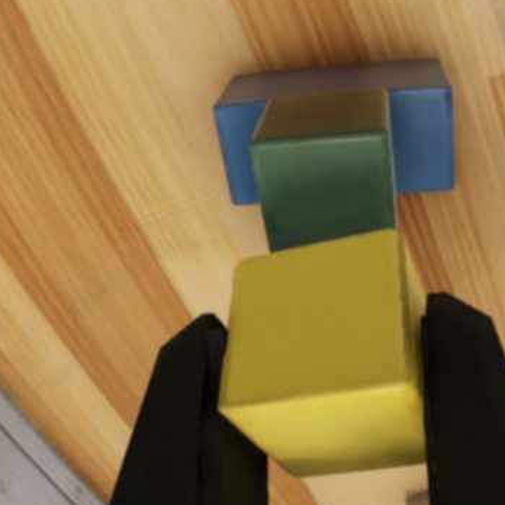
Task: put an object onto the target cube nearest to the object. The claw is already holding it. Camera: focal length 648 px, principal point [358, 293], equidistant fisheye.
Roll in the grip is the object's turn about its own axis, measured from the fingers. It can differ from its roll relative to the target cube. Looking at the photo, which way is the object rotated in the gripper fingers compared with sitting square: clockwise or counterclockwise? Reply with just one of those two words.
counterclockwise
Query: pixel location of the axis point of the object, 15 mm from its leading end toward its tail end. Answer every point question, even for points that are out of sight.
[340, 364]
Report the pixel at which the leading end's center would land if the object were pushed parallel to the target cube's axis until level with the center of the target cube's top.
[346, 219]
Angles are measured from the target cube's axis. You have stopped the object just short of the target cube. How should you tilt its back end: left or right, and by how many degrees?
Left, 4°
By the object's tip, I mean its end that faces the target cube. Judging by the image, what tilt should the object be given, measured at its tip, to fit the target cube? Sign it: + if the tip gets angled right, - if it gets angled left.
4°
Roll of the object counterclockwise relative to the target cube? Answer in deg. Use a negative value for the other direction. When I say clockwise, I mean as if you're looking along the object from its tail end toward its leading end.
+11
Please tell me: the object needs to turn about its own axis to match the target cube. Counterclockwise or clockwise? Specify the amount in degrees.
11 degrees clockwise
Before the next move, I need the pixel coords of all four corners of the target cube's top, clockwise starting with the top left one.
[246, 143], [388, 130], [398, 257], [270, 266]
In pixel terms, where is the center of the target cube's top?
[325, 202]
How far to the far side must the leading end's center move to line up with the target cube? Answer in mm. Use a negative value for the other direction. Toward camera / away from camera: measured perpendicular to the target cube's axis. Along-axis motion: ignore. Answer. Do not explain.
-4
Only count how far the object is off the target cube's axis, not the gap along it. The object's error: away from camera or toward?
Away from the camera.
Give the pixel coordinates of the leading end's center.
[341, 292]
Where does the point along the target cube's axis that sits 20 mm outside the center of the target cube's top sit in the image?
[318, 252]
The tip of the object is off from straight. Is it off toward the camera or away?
toward
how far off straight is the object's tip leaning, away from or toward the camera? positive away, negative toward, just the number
-18°
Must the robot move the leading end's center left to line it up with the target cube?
Yes
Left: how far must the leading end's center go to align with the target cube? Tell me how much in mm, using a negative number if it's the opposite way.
+5
